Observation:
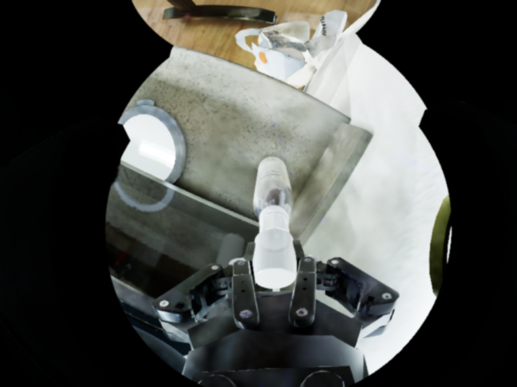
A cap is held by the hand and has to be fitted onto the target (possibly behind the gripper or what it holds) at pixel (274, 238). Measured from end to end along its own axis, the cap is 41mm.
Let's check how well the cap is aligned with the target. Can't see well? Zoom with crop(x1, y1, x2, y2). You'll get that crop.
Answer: crop(220, 190, 320, 290)
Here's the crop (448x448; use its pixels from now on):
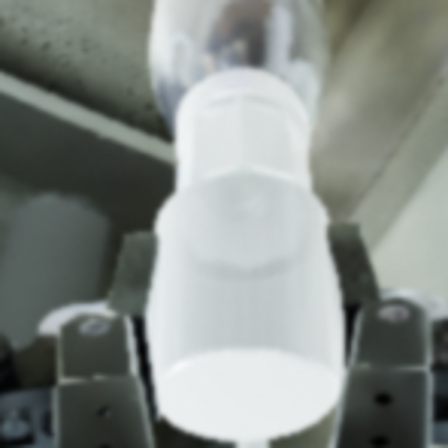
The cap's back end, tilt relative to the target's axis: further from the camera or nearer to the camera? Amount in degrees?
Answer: 9.8 deg further
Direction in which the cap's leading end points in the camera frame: [0.03, -0.57, 0.82]
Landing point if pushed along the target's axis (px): [241, 212]
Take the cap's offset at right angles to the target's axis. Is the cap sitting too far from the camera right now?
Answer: No
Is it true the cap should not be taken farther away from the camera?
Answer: No
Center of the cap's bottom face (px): [242, 231]
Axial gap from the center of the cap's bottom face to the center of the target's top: 6.6 mm
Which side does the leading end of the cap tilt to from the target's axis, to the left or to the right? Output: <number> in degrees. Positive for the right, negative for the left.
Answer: -0.3
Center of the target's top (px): [244, 218]
